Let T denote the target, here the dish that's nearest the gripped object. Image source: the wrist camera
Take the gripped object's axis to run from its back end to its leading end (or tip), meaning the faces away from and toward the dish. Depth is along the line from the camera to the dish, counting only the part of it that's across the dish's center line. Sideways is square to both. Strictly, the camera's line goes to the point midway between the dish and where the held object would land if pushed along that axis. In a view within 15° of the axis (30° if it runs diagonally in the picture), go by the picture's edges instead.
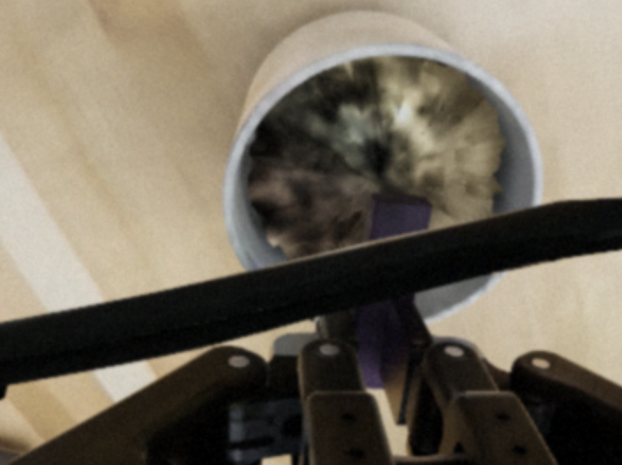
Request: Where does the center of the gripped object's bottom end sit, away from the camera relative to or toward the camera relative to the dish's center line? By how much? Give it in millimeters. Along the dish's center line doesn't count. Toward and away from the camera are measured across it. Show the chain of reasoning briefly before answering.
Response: Leading end at (382, 290), dish at (388, 206)
Gap along the axis ≈ 5.3 mm
Pushed straight in, it lands at (379, 279)
Its miss has a component of 67.0 px away from the camera
Scale that way ≈ 3.22 px/mm
Offset = 67.0 / 3.22 = 20.8 mm
Answer: 20.8 mm away

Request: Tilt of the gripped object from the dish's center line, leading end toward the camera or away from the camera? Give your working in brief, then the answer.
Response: If it were straight, the gripped object would be seen about 37° from end-on
It's seen about 30° from end-on
Its back end leans 37 - 30 = 7° toward the camera, so its leading end points away from the camera
Answer: away

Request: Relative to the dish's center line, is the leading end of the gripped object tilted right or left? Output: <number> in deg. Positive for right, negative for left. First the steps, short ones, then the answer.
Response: Leading end at (382, 290)
10 mm back along its center line: (388, 309)
If it were straight, that would be at (387, 314)
The difference has a component of 1.7 px right
At about 4.01 px/mm, that's 1.7 / 4.01 = 0.4 mm
Its back end leans asin(0.4 / 10) = 2° that way, so its leading end points left
Answer: -2

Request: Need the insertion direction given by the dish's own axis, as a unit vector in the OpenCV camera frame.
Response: [0.09, -0.49, 0.87]

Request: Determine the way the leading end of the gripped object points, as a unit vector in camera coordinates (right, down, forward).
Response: [0.09, -0.37, 0.93]

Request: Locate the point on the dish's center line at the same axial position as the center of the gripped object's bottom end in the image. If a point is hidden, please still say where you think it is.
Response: (392, 217)

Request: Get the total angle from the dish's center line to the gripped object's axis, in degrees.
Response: 8
